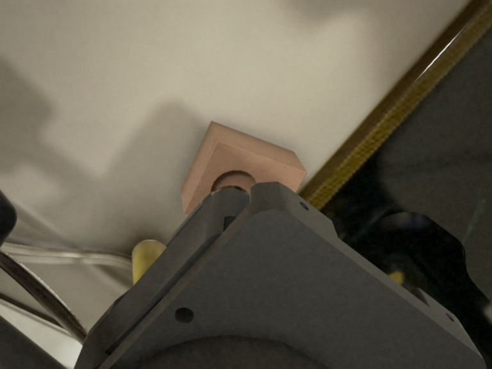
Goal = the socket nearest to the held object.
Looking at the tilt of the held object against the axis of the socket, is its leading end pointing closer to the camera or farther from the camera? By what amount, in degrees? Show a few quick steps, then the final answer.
If it were straight, the held object would be seen about 33° from end-on
It's seen about 42° from end-on
Its rear end leans 42 - 33 = 9° farther from the camera, so its leading end points closer to the camera
Answer: closer, 9 degrees

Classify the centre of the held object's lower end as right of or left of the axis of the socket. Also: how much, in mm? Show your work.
Leading end at (228, 203), socket at (234, 191)
Gap along the axis ≈ 9.2 mm
Pushed straight in, it lands at (225, 193)
Its miss has a component of 9.4 px left
Scale that way ≈ 2.12 px/mm
Offset = 9.4 / 2.12 = 4.4 mm
Answer: left, 4.4 mm

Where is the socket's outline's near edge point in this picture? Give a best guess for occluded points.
(228, 171)

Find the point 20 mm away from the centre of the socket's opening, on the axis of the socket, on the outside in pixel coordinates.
(241, 214)

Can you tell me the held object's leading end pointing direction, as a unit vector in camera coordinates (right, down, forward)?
[-0.28, -0.59, 0.76]
